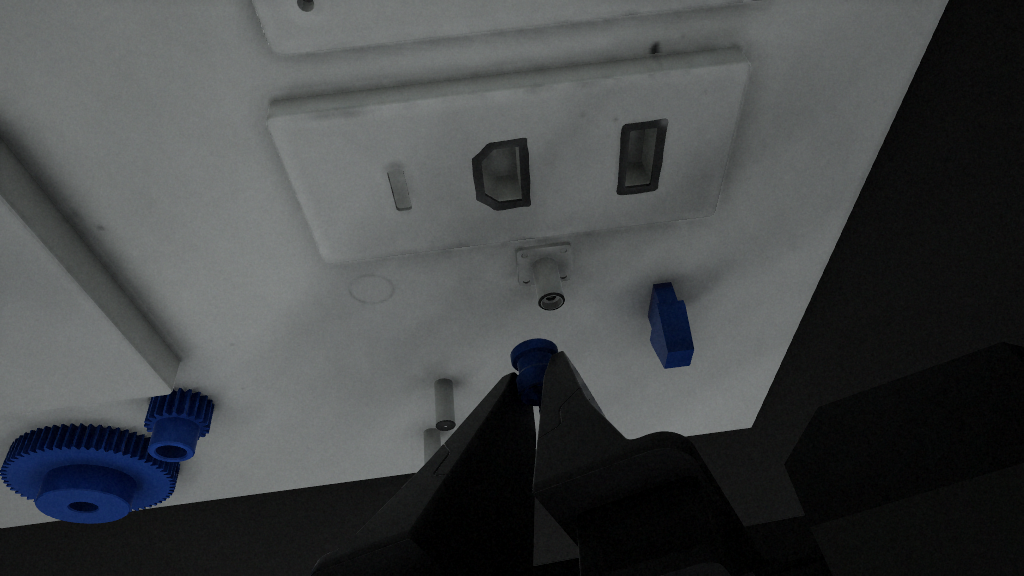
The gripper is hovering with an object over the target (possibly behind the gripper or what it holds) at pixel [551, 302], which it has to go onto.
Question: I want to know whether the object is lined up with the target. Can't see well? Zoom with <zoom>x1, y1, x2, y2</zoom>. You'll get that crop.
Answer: <zoom>440, 240, 620, 420</zoom>
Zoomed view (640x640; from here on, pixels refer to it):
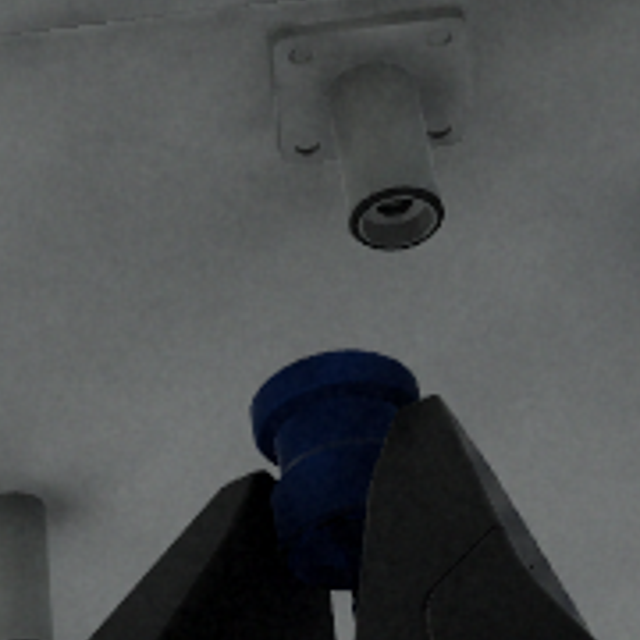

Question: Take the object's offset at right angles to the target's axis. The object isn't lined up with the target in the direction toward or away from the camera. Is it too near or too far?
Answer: Too far

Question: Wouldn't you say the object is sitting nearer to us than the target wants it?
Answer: No

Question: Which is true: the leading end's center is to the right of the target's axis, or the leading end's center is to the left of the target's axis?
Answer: left

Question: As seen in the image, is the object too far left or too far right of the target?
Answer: Too far left
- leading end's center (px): (333, 396)
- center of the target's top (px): (397, 222)
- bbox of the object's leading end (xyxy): [248, 346, 416, 444]
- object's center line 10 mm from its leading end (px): (352, 497)
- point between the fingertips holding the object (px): (367, 460)
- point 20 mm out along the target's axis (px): (435, 410)
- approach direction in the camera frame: [-0.11, -0.75, 0.65]
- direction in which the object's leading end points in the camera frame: [-0.14, -0.76, 0.64]
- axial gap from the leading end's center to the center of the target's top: 14.5 mm
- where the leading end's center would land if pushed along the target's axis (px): (310, 263)
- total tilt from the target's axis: 1.6°
